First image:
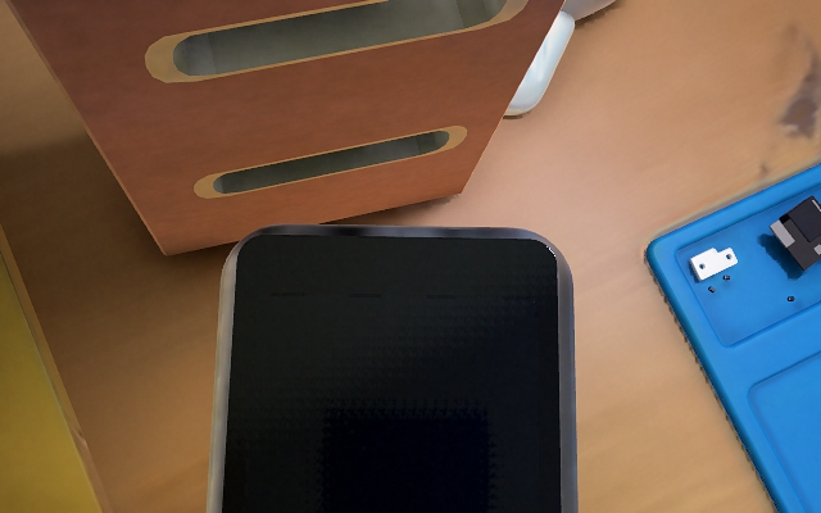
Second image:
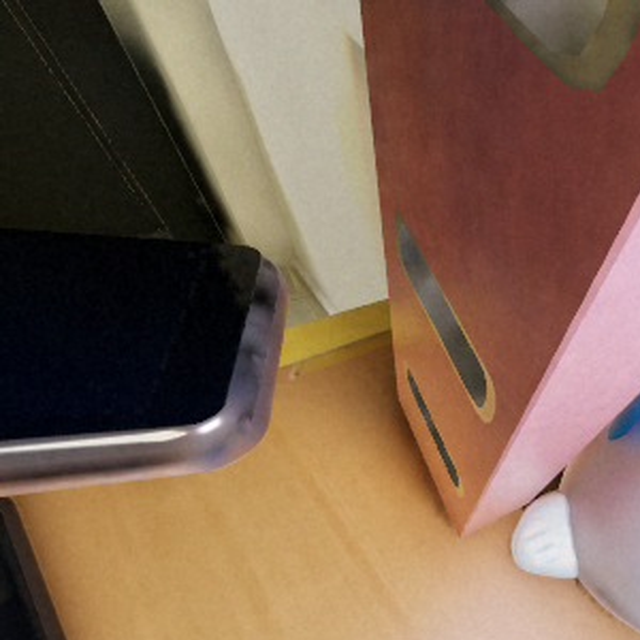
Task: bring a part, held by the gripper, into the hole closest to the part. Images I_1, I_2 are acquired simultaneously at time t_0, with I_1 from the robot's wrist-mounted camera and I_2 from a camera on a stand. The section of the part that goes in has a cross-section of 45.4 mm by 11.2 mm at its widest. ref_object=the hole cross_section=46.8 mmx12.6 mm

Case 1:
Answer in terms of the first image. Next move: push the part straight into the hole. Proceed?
Not yet. Swing the part's tail end 15° right, pivoting on its leading end. Turn it 6° clockwise, as seen from its tail end. Then push it straight in.
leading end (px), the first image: [398, 227]
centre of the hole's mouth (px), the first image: [344, 30]
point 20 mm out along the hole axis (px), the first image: [379, 166]
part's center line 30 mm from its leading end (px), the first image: [393, 462]
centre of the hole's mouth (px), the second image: [438, 312]
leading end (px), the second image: [278, 342]
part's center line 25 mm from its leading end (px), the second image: [70, 345]
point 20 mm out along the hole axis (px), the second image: [333, 330]
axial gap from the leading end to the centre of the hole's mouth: 28.6 mm
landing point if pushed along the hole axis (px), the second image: [438, 315]
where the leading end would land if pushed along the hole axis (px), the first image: [347, 31]
